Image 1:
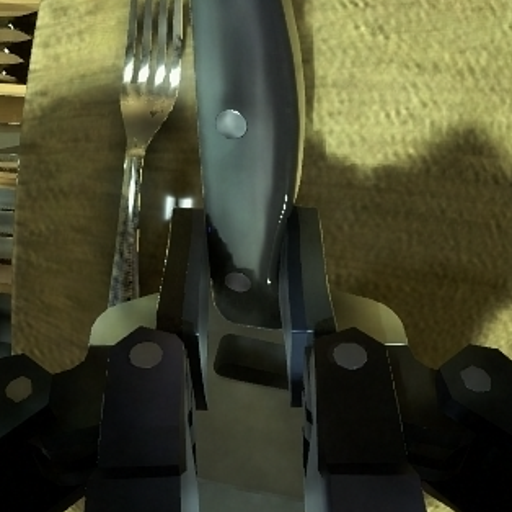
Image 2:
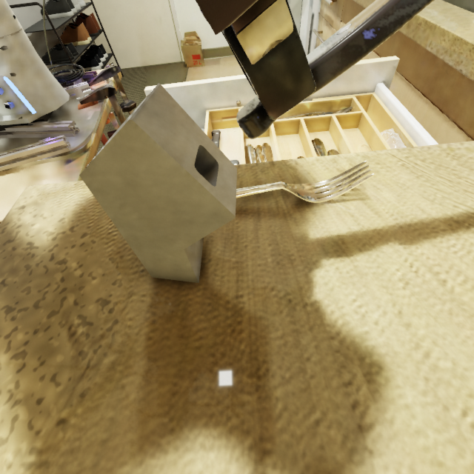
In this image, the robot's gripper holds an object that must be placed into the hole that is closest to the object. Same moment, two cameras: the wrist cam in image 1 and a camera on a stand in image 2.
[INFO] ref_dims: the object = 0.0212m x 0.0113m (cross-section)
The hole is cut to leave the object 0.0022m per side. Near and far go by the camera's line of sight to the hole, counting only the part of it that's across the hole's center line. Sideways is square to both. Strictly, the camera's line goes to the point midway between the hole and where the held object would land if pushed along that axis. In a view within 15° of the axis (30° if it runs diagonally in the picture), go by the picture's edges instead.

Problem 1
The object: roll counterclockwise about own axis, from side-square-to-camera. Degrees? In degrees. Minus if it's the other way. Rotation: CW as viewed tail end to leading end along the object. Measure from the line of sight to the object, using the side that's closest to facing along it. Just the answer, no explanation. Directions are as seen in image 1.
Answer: -13
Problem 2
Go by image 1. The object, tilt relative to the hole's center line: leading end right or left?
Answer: Right
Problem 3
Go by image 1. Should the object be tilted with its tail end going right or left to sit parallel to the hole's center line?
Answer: Right
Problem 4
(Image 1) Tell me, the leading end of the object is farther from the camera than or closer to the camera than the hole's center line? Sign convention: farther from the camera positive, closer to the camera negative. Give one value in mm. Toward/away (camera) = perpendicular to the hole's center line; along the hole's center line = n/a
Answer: -2.8
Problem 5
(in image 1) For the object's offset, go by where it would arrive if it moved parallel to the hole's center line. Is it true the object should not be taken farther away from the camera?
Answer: No
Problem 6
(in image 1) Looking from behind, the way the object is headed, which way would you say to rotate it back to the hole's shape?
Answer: Counterclockwise.
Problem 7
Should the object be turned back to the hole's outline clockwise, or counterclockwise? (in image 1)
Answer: counterclockwise
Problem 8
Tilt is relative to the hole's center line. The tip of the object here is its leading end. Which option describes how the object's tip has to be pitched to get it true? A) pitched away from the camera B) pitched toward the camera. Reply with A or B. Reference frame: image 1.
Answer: A
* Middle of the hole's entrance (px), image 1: (259, 361)
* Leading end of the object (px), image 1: (259, 315)
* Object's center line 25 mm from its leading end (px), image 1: (257, 238)
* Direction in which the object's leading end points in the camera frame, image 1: [-0.01, 0.71, 0.70]
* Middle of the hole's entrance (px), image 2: (207, 165)
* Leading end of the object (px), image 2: (241, 128)
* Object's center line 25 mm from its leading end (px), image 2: (287, 93)
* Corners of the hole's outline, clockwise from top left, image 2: (199, 142), (219, 163), (215, 188), (193, 167)
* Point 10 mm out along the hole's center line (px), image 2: (221, 153)
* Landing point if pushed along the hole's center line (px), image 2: (204, 158)
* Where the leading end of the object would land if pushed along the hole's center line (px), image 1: (249, 368)
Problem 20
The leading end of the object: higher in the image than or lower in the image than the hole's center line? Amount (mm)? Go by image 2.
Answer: 3.4 mm higher
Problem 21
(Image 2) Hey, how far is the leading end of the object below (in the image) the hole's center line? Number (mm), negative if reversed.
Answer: -3.4
